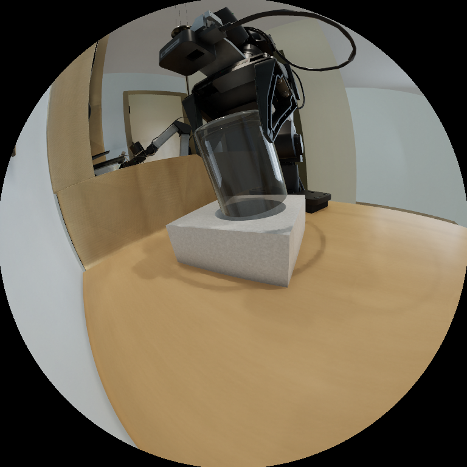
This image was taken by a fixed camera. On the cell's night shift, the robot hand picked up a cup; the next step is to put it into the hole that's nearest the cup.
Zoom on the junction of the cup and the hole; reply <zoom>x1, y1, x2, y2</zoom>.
<zoom>150, 60, 330, 240</zoom>
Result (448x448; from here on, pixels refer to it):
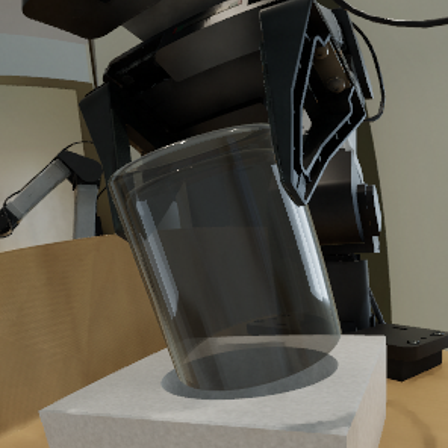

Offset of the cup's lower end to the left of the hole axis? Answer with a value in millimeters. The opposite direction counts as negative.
-4.6

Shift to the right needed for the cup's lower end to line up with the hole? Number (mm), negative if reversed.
-4.6

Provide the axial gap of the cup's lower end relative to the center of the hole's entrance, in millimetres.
9.4

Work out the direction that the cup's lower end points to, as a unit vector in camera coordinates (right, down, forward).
[0.32, 0.79, 0.53]

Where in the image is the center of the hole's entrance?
(248, 368)

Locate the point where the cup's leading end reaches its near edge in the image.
(265, 384)

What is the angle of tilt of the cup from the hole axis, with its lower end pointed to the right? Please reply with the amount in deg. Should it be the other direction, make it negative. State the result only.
9

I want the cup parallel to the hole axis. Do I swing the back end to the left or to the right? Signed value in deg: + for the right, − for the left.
9

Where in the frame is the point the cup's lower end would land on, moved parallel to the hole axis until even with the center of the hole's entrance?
(259, 366)

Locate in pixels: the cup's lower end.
(257, 345)

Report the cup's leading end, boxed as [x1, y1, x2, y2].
[177, 311, 341, 391]

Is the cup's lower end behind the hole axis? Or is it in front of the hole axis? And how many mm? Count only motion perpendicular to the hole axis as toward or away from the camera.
Can't tell exactly from this view: probably between 6.0 mm in front and 5.0 mm behind. I'd look again from closer, or from another side.

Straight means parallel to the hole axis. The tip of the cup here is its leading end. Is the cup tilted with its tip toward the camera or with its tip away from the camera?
It's tilted 10° with its tip away from the camera.

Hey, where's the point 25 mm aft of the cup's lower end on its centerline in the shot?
(240, 290)
